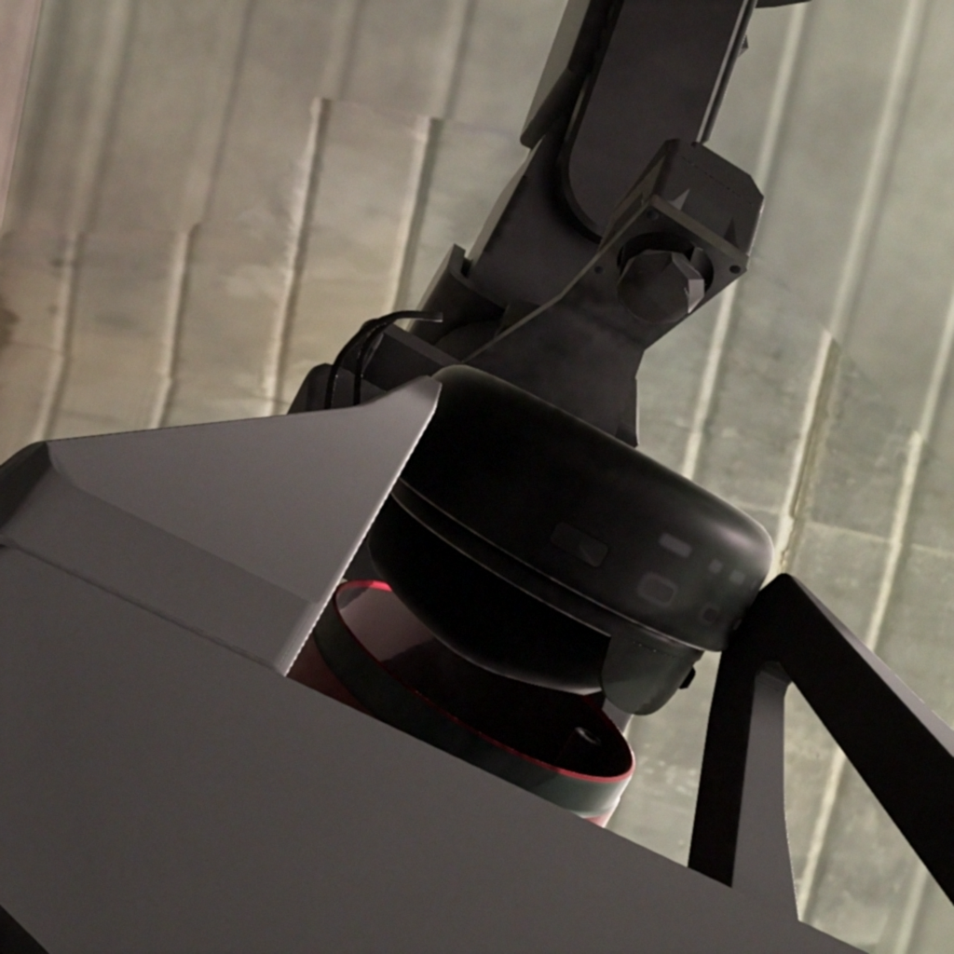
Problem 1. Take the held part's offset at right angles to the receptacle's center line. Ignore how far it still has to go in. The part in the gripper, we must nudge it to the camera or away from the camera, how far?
Away from the camera, 9.9 mm.
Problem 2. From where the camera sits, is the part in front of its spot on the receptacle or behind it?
in front
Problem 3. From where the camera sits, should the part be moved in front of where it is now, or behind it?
behind
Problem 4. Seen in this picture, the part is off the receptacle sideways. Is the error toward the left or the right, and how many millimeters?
Toward the left, 4.6 mm
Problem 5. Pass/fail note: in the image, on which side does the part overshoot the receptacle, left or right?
Left
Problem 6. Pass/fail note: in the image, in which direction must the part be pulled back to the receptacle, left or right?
Right
